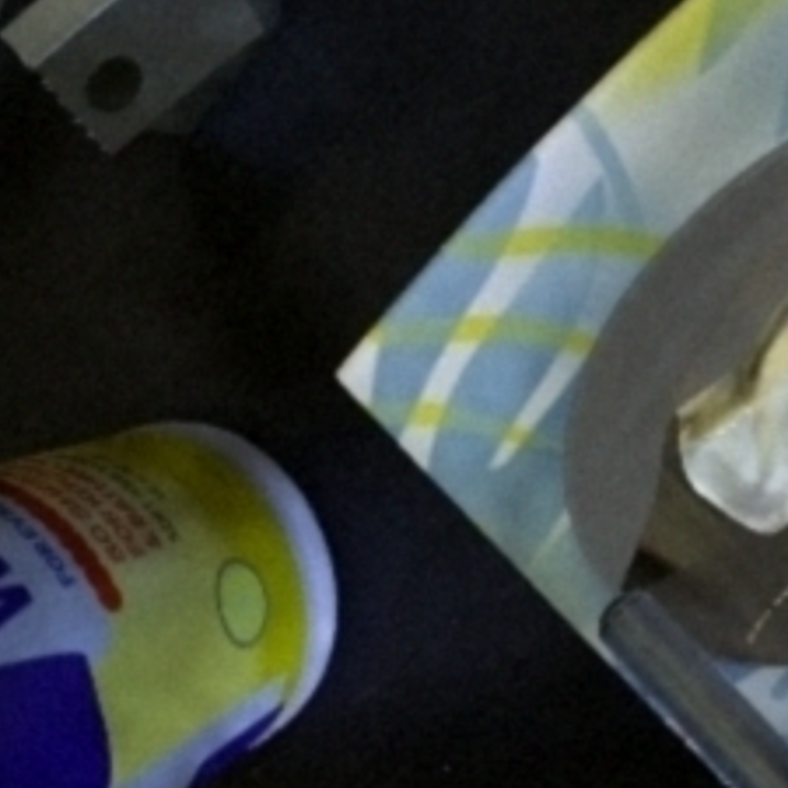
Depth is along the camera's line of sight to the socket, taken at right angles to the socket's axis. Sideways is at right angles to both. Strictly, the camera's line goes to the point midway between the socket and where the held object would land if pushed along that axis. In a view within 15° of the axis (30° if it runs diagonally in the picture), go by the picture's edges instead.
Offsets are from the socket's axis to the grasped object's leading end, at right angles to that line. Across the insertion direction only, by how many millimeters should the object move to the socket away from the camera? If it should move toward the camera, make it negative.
+3.3 mm
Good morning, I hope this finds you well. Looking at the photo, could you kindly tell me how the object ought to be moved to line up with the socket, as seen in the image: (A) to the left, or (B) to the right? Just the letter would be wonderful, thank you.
B
